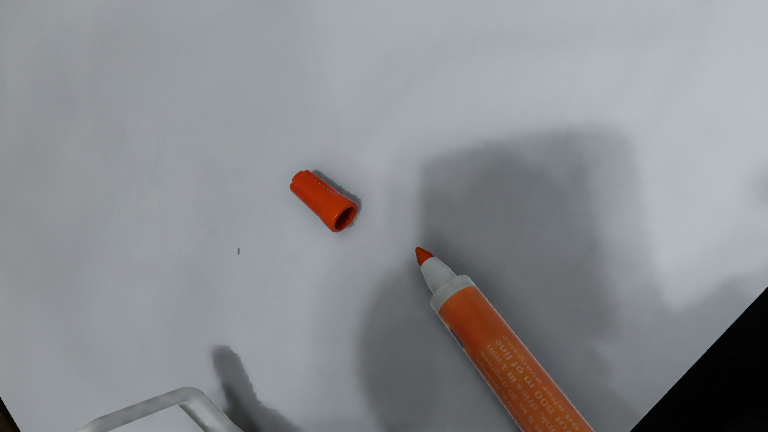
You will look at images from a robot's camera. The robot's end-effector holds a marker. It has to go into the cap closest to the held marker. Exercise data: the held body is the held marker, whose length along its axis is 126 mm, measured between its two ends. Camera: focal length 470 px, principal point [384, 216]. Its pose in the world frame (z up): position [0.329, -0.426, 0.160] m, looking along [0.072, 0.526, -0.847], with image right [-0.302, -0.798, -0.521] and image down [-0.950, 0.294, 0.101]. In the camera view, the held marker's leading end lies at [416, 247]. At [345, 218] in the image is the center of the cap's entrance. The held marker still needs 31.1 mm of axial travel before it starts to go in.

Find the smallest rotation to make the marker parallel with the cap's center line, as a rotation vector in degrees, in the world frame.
[11, -14, 5]
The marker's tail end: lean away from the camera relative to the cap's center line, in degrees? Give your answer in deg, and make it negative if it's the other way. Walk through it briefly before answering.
If it were straight, the marker would be seen about 74° from end-on
It's seen about 60° from end-on
Its tail end leans 74 - 60 = 14° towards the camera, so its leading end points away from the camera
So: -14
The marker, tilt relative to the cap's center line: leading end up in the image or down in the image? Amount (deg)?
up, 12 deg
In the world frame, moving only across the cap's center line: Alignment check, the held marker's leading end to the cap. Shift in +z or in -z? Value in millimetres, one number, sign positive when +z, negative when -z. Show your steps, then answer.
Move down in the image ≈ 8.7 mm, along [-0.55, 0.71, 0.44]
Move away from the camera ≈ 1.9 mm, along [-0.26, 0.35, -0.90]
z: 8.7 × 0.44 + 1.9 × -0.9 = 2.1 mm
So: +2.1
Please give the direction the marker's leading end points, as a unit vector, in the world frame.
[0.81, 0.50, -0.30]
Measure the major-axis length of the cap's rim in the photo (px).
28 px
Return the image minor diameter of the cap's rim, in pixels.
12 px
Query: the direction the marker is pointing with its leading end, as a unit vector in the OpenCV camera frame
[-0.49, -0.65, 0.58]
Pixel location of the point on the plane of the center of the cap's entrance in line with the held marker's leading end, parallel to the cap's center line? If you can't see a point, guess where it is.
[357, 200]
